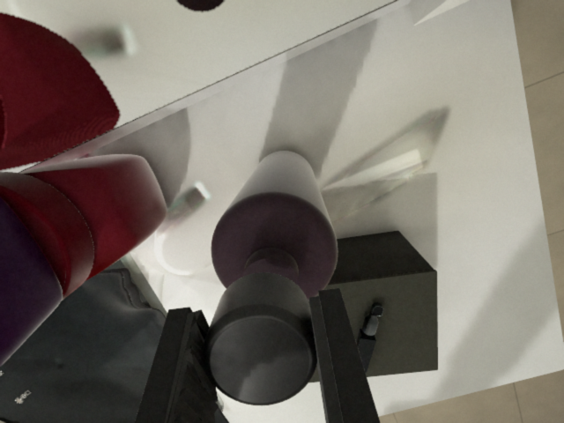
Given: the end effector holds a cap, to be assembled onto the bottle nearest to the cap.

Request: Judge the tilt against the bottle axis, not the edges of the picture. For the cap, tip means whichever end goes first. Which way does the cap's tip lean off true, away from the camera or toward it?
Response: Away

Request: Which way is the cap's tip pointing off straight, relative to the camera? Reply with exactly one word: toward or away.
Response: away

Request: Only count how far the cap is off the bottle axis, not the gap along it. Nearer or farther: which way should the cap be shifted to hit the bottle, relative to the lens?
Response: Farther

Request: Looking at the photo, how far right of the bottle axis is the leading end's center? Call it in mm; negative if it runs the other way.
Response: -0.5

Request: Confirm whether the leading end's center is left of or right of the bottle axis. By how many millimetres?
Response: left, 0.5 mm

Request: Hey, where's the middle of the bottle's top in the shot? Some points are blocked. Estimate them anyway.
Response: (269, 284)

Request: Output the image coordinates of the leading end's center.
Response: (264, 314)

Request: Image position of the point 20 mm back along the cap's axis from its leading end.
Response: (260, 353)

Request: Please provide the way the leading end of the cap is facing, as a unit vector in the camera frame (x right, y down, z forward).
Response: [-0.01, -0.23, 0.97]

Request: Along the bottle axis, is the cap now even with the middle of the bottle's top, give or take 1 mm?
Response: no

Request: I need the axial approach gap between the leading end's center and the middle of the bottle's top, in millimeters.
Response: 25.1 mm

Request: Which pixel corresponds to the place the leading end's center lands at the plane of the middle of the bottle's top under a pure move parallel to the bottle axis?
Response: (269, 278)

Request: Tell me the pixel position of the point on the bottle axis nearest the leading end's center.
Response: (264, 321)
